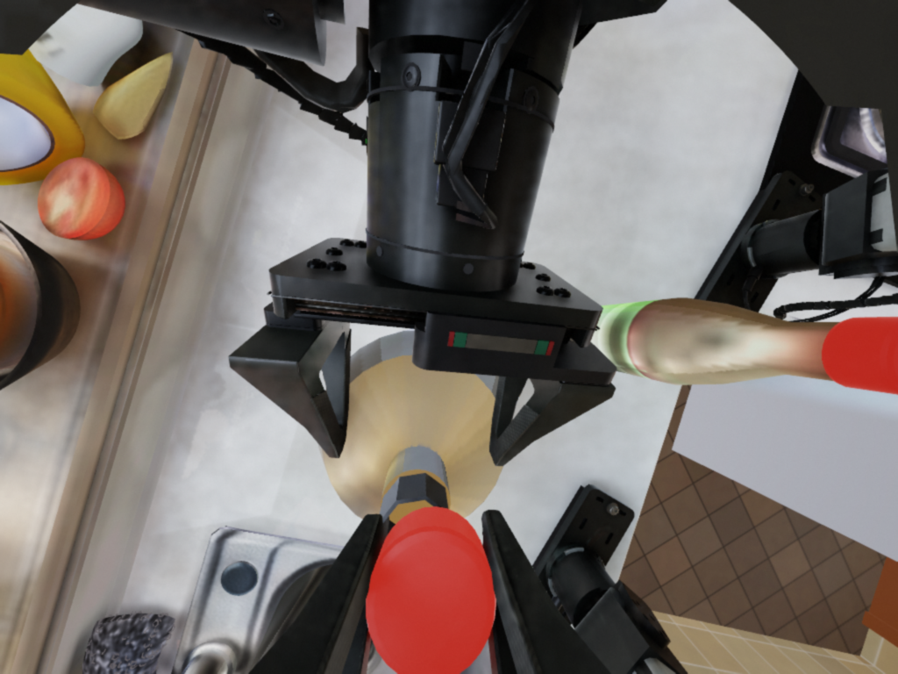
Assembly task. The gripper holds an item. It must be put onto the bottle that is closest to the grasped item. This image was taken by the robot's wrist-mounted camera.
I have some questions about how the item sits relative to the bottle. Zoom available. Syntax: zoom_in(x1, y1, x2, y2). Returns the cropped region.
zoom_in(300, 454, 520, 674)
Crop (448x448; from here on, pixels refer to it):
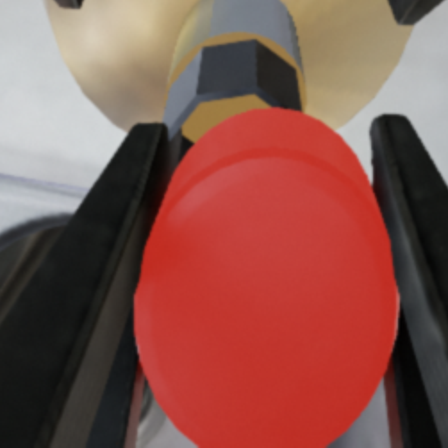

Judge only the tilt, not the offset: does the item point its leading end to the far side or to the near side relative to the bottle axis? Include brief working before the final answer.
Leading end at [269, 221]
20 mm back along its center line: [267, 307]
If it were straight, that would be at [276, 358]
The difference has a component of 45.7 px to the near side
At about 8.23 px/mm, that's 45.7 / 8.23 = 5.6 mm
Its tail end leans asin(5.6 / 20) = 16° that way, so its leading end points to the far side
Answer: far side

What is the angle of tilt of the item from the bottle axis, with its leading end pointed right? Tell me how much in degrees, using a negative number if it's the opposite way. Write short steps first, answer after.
Leading end at [269, 221]
20 mm back along its center line: [267, 307]
If it were straight, that would be at [276, 358]
The difference has a component of 7.9 px left
At about 8.63 px/mm, that's 7.9 / 8.63 = 0.9 mm
Its tail end leans asin(0.9 / 20) = 3° that way, so its leading end points right
Answer: 3

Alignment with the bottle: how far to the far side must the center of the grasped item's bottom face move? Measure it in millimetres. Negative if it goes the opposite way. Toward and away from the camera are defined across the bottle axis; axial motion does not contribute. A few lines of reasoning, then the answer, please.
Leading end at [269, 221], bottle at [234, 161]
Gap along the axis ≈ 12.9 mm
Pushed straight on, it lands at [266, 161]
Its miss has a component of 2.5 px to the far side
Scale that way ≈ 5.72 px/mm
Offset = 2.5 / 5.72 = 0.4 mm
Answer: -0.4
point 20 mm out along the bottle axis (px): [232, 263]
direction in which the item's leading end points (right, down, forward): [-0.04, 0.24, 0.97]
